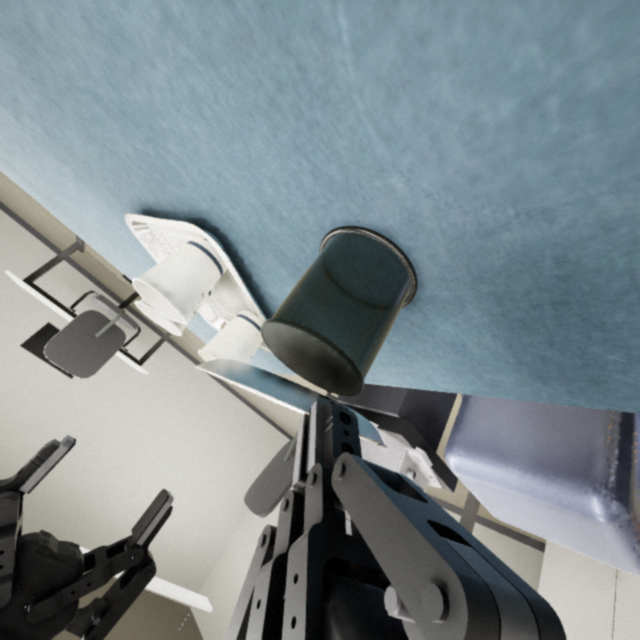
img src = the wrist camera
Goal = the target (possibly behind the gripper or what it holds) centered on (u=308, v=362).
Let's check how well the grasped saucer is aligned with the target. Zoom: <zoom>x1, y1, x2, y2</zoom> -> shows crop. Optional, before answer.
<zoom>170, 260, 410, 500</zoom>
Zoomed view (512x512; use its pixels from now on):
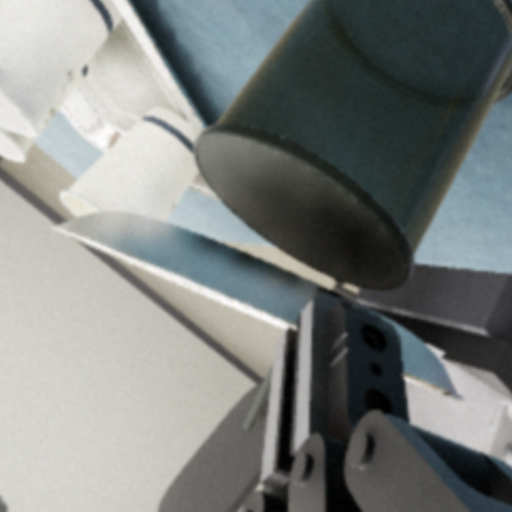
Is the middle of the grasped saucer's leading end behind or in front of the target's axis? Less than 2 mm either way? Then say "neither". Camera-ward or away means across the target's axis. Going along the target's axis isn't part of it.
behind
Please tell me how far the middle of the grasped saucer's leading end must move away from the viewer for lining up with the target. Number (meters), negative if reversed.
-0.0086
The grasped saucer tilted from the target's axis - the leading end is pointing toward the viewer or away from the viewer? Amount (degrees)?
toward, 10 degrees
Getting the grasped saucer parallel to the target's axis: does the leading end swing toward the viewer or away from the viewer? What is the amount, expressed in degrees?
away, 10 degrees
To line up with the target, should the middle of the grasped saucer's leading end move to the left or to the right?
left
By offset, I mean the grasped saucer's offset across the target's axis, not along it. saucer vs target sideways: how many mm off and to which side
3.7 mm, right
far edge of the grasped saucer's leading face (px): (261, 281)
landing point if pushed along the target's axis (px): (300, 230)
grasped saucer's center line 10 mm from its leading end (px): (258, 304)
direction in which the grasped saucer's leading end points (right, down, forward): [0.38, -0.88, 0.29]
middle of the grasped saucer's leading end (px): (271, 275)
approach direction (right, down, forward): [0.51, -0.73, 0.45]
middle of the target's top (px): (295, 217)
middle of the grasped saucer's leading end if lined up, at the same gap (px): (265, 263)
